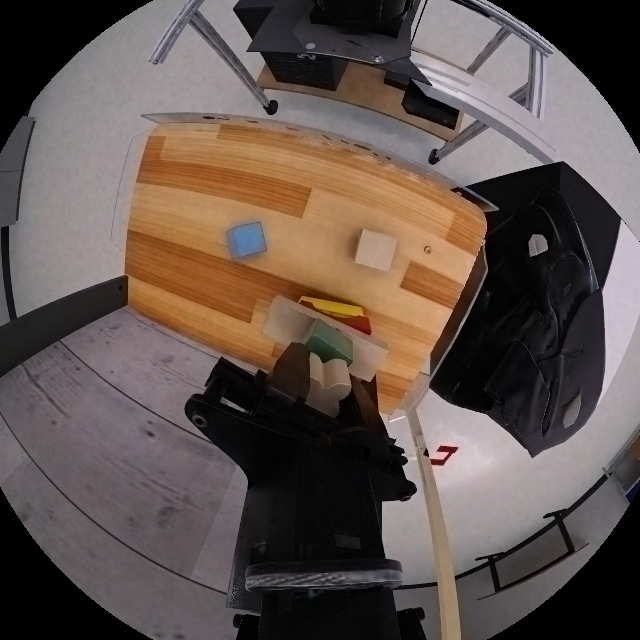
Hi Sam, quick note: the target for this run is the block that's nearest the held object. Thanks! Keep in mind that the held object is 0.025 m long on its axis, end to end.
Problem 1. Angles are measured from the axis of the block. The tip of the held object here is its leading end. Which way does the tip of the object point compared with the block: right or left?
Left
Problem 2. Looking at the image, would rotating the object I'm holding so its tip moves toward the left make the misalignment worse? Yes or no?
Yes
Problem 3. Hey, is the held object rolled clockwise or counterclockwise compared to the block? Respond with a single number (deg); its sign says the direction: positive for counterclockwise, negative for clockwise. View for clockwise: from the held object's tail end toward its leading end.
18.0
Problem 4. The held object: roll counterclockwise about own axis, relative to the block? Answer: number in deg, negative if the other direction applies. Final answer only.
18.0
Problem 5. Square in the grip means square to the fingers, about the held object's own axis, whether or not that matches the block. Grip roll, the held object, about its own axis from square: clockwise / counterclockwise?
Counterclockwise
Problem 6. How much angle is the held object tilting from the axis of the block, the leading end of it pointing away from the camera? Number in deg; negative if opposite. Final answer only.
1.9
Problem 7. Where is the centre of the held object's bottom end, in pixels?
(319, 373)
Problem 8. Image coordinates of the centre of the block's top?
(320, 365)
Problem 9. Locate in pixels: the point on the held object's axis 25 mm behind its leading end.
(320, 400)
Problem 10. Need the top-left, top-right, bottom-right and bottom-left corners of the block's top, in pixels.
(313, 334), (354, 361), (325, 392), (287, 368)
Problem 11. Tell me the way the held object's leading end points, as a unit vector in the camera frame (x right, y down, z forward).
[-0.02, -0.34, 0.94]
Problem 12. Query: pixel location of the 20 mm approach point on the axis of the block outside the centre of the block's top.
(316, 385)
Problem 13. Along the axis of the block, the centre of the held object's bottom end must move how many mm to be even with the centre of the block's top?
8.6 mm
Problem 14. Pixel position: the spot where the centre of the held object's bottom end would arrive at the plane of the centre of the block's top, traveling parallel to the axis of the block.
(321, 365)
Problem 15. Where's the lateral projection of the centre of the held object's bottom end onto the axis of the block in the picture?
(318, 373)
